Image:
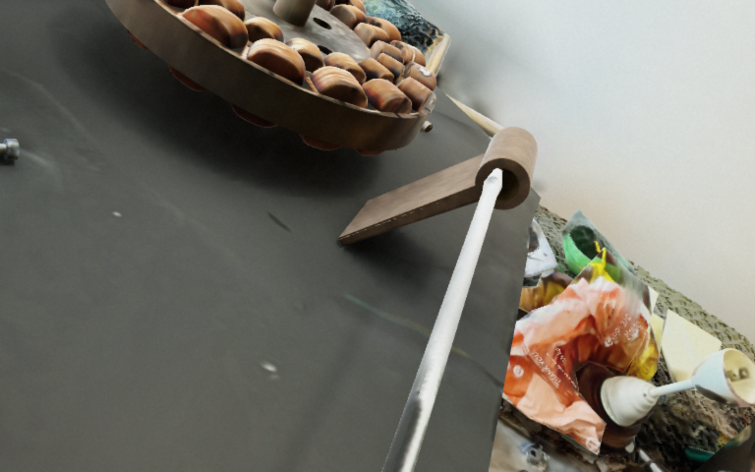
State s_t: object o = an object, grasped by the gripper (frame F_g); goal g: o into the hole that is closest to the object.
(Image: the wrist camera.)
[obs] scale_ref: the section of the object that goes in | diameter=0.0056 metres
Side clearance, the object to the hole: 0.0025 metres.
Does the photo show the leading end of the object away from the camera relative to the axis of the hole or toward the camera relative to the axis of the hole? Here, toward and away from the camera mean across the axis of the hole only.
Toward

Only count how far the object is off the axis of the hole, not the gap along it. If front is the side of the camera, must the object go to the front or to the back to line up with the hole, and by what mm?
To the back, 6 mm.
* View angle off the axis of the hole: 20°
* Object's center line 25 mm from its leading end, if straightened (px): [488, 199]
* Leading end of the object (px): [497, 173]
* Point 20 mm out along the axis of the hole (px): [495, 205]
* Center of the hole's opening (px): [502, 184]
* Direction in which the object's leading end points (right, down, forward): [0.26, -0.41, 0.88]

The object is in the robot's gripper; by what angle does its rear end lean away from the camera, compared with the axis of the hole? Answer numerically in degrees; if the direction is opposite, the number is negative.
1
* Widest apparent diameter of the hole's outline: 33 px
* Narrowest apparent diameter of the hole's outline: 30 px

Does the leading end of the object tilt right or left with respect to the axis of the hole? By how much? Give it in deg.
0°

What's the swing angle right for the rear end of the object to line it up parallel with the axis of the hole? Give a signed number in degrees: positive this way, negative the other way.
0
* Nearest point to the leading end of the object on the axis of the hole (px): [499, 192]
